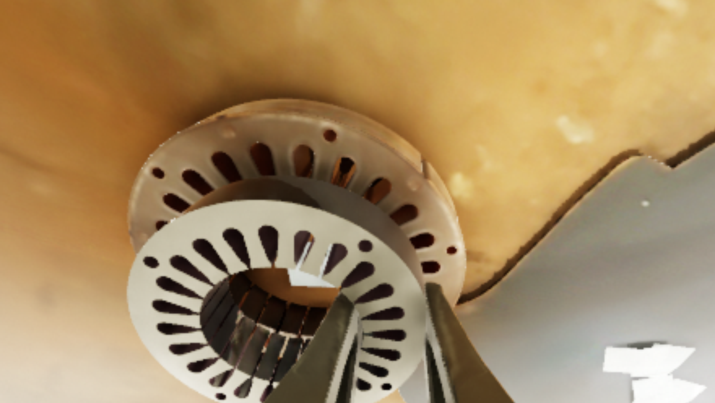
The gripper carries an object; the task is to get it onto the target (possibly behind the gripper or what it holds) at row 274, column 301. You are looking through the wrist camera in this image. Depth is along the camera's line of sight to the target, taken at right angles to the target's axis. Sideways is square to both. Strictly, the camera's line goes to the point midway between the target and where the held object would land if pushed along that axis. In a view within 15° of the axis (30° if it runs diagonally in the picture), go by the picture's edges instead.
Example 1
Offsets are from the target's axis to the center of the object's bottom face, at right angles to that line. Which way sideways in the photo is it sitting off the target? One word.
right

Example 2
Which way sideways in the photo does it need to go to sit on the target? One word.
left

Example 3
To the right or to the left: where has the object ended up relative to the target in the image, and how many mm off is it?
To the right, 2 mm

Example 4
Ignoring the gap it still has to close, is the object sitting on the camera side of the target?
Yes

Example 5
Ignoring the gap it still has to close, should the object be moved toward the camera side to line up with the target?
No

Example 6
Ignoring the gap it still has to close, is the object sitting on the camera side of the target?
Yes

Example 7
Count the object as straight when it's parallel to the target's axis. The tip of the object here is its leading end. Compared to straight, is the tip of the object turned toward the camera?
No

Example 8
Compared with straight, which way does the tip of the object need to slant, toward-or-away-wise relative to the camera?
Toward the camera

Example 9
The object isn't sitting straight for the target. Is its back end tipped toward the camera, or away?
Toward
